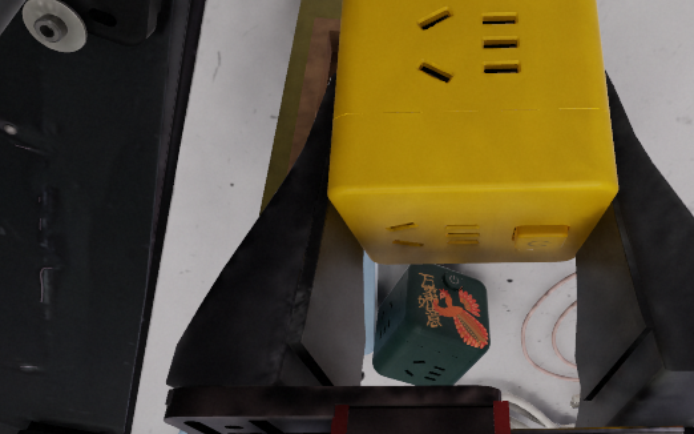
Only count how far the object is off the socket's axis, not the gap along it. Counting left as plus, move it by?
24.0 mm
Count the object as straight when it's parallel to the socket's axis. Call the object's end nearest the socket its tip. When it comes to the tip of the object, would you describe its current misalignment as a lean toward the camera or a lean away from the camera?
Away
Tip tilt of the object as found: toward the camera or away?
As found, the tip is tilted 6° away from the camera.
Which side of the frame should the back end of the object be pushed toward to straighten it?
Right
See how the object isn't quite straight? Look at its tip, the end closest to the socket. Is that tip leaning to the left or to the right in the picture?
Right
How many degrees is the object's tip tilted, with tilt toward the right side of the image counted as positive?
7°
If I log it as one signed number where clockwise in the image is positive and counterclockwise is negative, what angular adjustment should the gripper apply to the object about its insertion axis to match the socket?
2°
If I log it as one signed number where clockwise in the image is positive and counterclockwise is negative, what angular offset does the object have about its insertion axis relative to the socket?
-2°
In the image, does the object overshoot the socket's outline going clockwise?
No.
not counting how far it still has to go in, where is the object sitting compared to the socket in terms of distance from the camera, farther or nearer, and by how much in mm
nearer, 31.6 mm
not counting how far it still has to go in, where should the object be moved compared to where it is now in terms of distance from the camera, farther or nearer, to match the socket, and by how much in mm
farther, 31.6 mm
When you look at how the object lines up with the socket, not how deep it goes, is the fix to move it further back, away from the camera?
Yes
